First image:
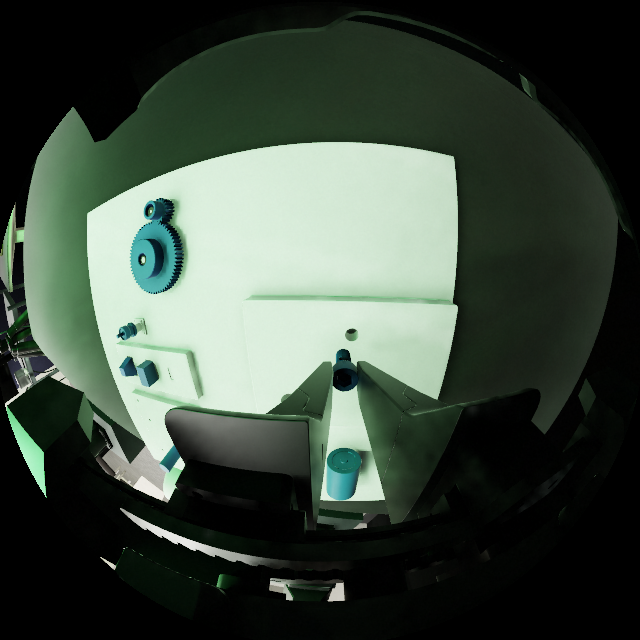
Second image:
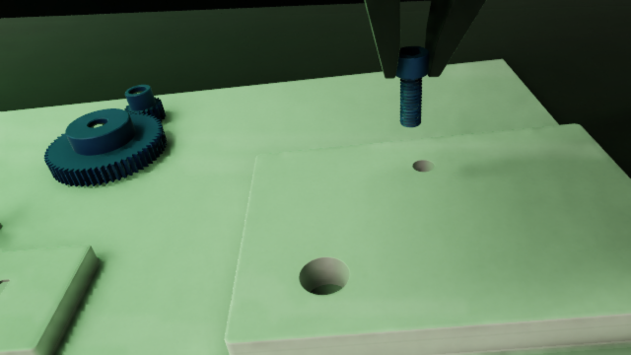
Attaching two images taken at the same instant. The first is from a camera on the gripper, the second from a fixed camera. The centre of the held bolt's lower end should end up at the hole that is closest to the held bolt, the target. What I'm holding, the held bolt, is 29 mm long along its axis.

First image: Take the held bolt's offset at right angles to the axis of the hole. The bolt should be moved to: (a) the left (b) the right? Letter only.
b
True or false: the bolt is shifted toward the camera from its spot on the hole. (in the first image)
False
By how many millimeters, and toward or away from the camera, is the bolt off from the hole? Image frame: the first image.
3 mm away from the camera.
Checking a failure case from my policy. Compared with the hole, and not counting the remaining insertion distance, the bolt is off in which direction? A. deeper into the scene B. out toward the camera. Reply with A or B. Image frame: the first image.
A
